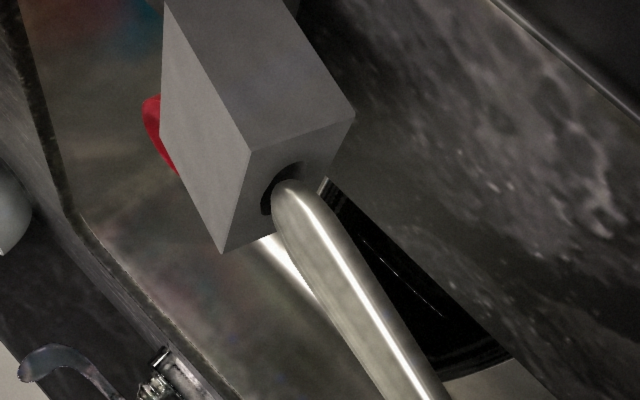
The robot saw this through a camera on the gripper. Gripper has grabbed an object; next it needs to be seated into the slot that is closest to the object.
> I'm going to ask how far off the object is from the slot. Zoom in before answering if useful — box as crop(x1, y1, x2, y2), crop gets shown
crop(140, 30, 480, 370)
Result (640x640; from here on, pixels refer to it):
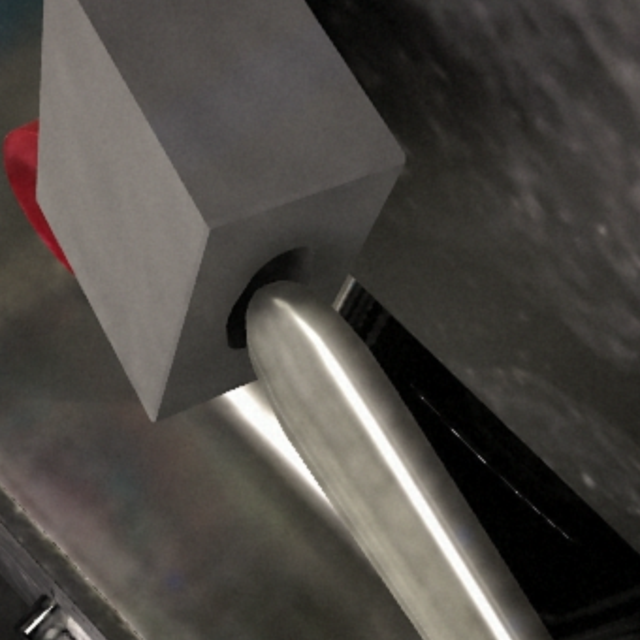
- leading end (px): (257, 292)
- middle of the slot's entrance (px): (268, 301)
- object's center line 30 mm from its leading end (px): (417, 533)
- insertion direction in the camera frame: [-0.49, -0.82, 0.30]
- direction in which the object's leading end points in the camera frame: [-0.54, -0.80, 0.27]
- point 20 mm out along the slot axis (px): (356, 452)
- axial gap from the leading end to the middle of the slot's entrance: 1.7 mm
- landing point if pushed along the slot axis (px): (250, 279)

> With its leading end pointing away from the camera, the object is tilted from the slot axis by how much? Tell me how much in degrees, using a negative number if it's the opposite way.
-2

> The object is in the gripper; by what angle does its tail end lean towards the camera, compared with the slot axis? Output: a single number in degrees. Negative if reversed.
-2

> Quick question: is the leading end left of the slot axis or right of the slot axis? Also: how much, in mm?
left, 0.5 mm

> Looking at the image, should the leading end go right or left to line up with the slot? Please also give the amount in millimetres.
right, 0.5 mm

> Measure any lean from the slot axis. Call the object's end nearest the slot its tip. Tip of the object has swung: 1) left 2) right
1

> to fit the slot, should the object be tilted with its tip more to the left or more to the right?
right

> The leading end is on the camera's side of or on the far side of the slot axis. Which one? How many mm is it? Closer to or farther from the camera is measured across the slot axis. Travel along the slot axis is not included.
camera's side, 8.7 mm

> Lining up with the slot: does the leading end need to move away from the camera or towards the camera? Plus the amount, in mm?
away, 8.7 mm
